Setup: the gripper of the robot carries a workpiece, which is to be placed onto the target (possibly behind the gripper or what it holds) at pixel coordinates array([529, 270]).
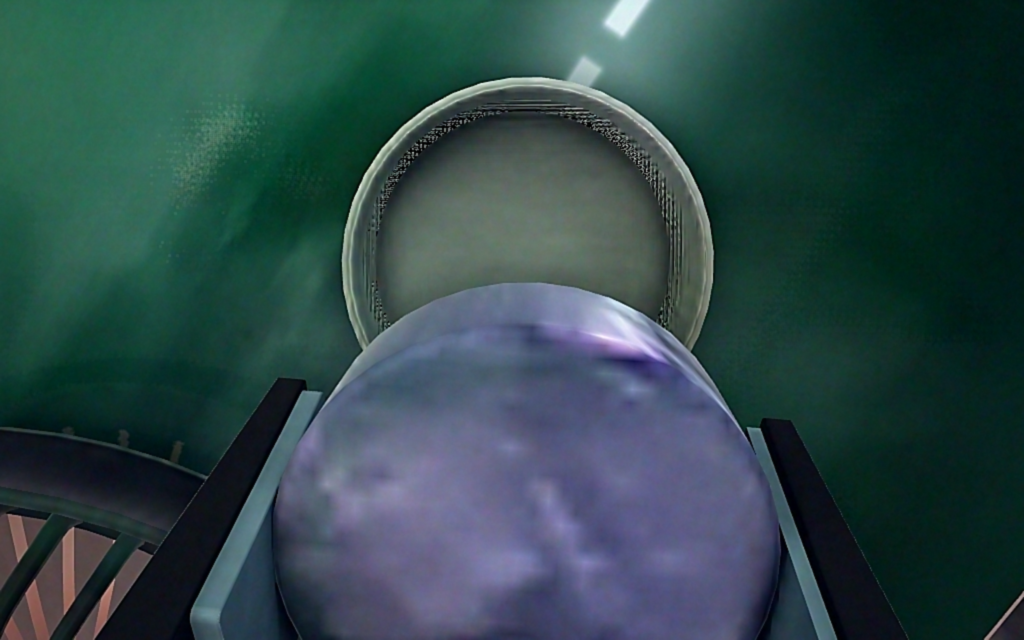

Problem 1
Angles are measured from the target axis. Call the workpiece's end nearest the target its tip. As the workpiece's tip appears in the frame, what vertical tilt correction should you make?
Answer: Tip tilted down
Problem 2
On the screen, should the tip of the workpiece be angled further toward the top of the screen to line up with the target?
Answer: No
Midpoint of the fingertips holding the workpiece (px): (525, 477)
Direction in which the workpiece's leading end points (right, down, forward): [0.04, -0.31, 0.95]
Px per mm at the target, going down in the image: 6.4
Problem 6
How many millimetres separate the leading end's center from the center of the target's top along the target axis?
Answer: Unclear when looking along the axis: about 4 to 16 mm. A side view would settle it.
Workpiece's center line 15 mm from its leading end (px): (523, 547)
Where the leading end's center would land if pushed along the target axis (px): (522, 461)
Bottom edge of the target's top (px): (529, 451)
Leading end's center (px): (525, 485)
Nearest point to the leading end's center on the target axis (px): (534, 275)
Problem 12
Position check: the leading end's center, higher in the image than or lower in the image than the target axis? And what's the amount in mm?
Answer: Lower, 31.1 mm
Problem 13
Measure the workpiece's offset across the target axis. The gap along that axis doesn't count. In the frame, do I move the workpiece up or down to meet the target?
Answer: up
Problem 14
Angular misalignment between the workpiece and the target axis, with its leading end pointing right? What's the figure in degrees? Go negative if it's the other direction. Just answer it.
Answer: 4
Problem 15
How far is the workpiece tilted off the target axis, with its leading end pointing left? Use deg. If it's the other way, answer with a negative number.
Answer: -4
